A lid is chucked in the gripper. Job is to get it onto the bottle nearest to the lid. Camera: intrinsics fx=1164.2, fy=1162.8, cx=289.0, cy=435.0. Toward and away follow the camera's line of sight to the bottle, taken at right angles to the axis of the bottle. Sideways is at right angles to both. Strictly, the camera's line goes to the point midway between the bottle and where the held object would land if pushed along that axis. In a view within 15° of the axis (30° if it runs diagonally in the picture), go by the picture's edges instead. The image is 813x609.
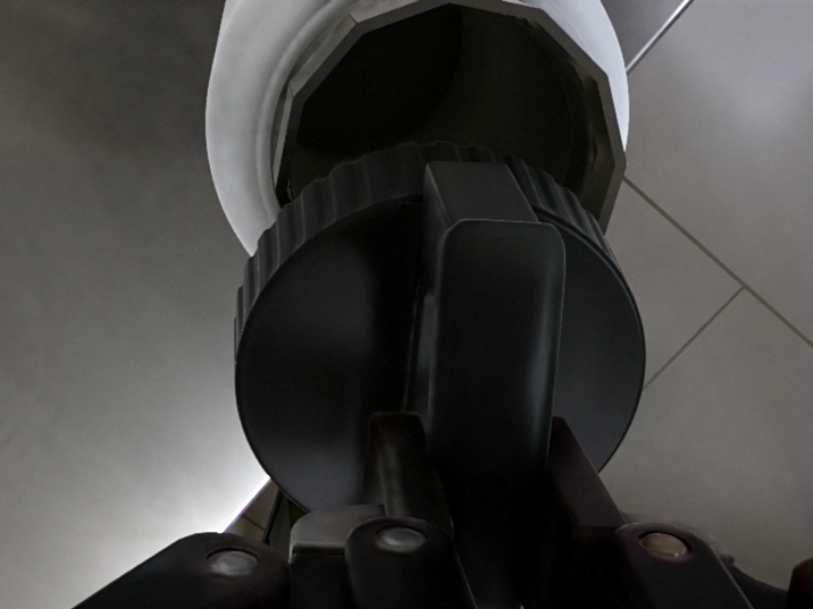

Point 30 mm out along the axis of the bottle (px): (482, 220)
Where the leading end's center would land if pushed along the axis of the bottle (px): (419, 312)
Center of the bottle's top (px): (450, 178)
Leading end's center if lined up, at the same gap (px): (458, 188)
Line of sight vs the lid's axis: 28°
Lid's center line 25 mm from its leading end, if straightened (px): (447, 379)

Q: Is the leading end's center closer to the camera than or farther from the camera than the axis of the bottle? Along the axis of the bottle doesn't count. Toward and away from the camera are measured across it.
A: Farther

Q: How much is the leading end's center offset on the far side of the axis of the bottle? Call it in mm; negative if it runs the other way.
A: 19.5

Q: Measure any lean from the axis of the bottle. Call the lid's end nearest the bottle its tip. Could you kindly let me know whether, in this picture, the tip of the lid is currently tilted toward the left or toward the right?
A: The tip is tilted toward the right.

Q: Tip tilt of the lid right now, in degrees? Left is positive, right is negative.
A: -5°

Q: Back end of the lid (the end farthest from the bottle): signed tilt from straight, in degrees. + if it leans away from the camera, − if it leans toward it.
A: 6°

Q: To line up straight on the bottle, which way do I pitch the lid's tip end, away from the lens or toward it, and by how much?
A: Away from the lens, 6°
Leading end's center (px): (425, 327)
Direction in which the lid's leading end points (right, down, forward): [-0.01, -0.54, 0.84]
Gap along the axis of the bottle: 8.4 mm
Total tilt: 8°
